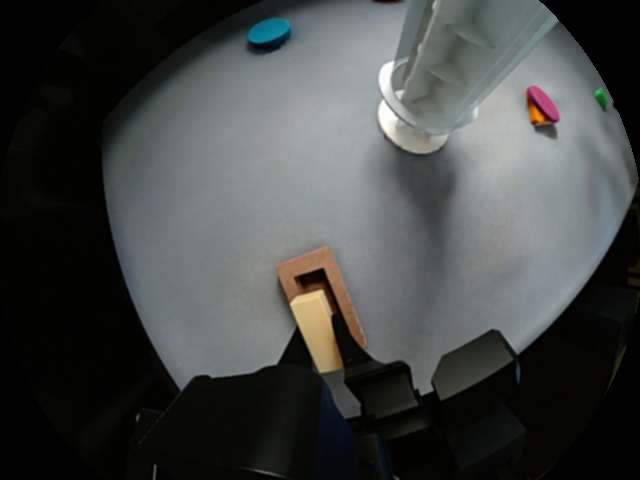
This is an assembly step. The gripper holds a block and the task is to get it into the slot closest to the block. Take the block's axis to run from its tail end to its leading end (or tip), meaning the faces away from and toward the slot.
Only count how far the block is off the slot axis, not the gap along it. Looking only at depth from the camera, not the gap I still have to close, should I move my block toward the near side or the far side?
Toward the near side.

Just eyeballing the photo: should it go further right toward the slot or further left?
It should go further left.

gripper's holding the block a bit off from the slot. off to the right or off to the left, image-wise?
to the right
